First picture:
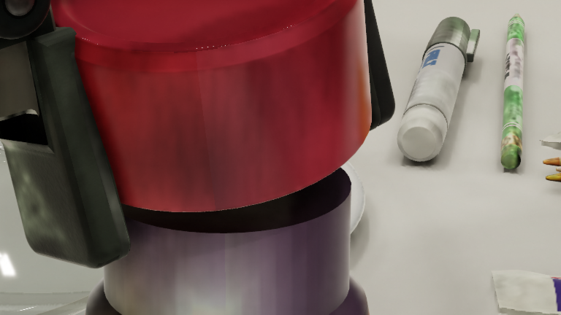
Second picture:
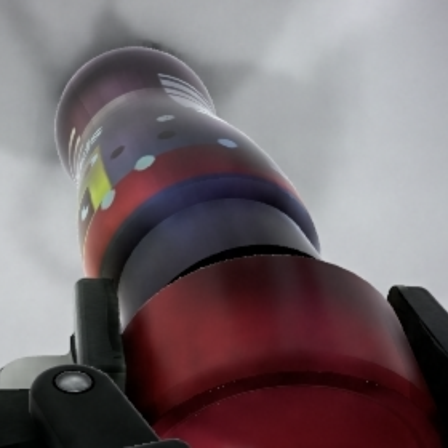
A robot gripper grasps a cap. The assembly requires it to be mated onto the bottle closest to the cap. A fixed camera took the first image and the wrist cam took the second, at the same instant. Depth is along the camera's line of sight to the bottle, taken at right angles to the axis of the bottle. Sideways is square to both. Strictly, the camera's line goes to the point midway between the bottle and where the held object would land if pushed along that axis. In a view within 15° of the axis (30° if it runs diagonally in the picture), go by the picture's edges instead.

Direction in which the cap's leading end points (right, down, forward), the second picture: [0.02, -0.54, 0.84]
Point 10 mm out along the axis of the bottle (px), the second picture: [259, 372]
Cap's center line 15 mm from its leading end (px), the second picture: [268, 431]
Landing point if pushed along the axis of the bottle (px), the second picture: [239, 337]
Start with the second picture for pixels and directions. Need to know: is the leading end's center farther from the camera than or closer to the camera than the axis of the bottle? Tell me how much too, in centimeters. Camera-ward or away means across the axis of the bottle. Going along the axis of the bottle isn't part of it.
Closer, 0.09 cm
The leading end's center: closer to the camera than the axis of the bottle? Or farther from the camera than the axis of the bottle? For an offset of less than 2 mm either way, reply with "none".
none
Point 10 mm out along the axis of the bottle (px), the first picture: [224, 127]
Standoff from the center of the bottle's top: 0.98 cm
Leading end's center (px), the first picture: [218, 128]
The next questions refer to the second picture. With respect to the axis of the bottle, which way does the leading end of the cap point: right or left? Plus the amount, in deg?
Right, 11°
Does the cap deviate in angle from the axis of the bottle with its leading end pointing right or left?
Right
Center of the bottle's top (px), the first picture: [225, 183]
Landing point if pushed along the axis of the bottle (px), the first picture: [219, 183]
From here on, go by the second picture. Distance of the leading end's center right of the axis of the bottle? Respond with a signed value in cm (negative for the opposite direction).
-0.03
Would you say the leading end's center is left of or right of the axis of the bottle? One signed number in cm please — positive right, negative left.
-0.03
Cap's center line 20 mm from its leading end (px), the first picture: [204, 18]
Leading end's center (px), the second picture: [255, 369]
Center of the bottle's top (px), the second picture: [242, 339]
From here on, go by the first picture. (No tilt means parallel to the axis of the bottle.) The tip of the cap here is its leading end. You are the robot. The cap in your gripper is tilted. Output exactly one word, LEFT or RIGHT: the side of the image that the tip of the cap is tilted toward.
RIGHT
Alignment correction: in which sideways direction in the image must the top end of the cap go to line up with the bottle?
Right
